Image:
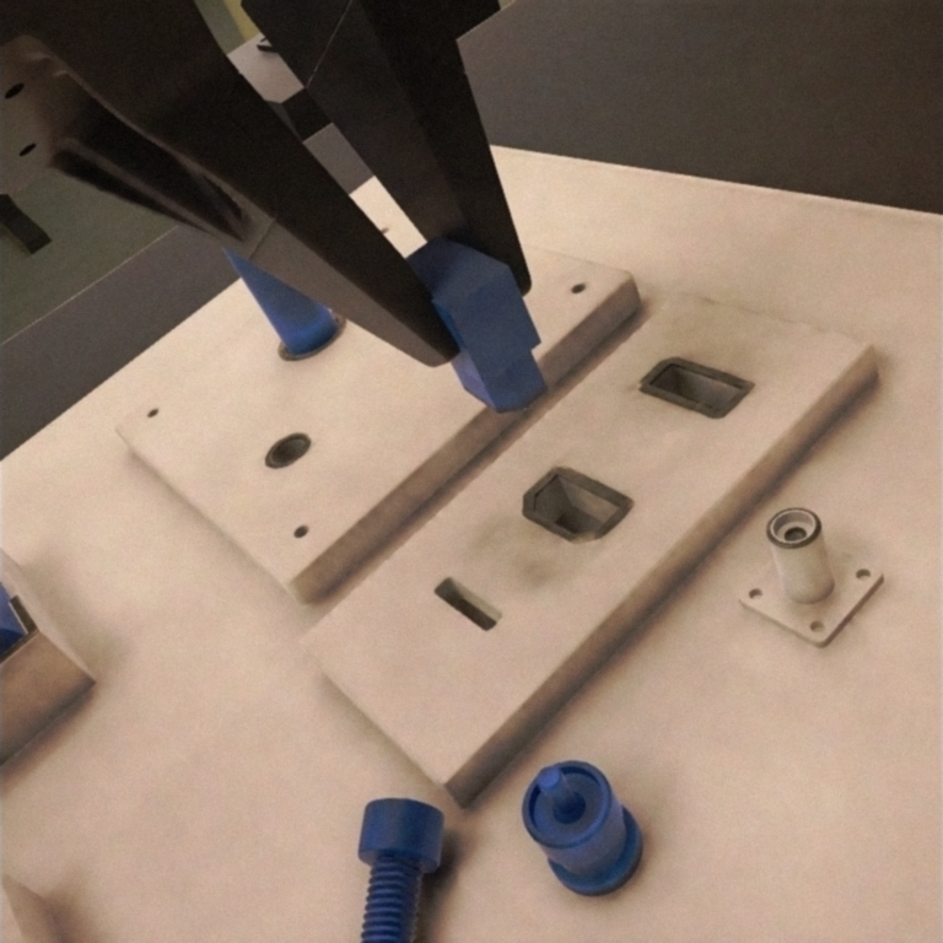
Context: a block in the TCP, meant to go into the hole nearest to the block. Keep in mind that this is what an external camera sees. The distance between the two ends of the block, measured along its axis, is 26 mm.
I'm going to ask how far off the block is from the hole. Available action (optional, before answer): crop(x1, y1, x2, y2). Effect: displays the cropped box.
crop(320, 190, 750, 620)
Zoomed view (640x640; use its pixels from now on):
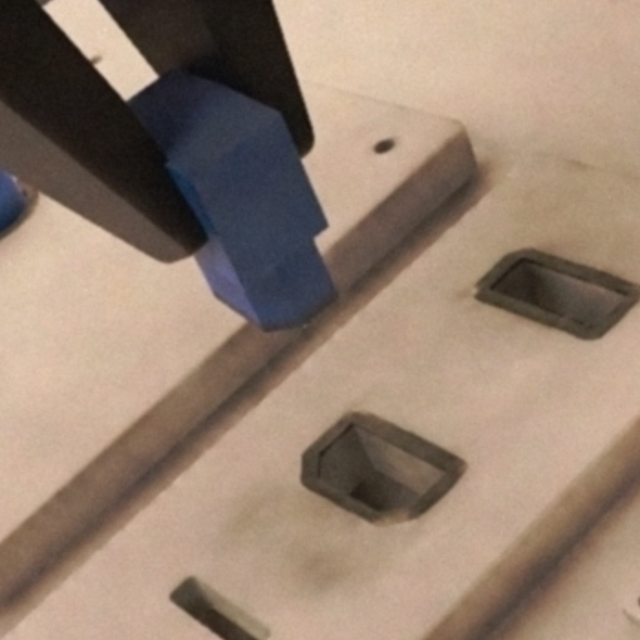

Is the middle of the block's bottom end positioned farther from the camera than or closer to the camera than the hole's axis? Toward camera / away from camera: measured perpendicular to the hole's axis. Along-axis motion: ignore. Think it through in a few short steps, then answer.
Bottom at (268, 292), hole at (373, 470)
Gap along the axis ≈ 31.3 mm
Pushed straight in, it lands at (354, 470)
Its miss has a component of 8.0 px farther from the camera
Scale that way ≈ 5.22 px/mm
Offset = 8.0 / 5.22 = 1.5 mm
=> farther

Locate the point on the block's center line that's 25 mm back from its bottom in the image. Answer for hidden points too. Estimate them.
(186, 122)

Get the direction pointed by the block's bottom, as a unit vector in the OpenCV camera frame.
[0.37, 0.67, 0.64]

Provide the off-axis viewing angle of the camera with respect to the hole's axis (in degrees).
47°

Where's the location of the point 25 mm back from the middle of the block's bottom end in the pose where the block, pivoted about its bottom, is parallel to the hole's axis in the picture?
(184, 119)

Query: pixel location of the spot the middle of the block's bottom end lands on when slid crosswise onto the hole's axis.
(288, 291)
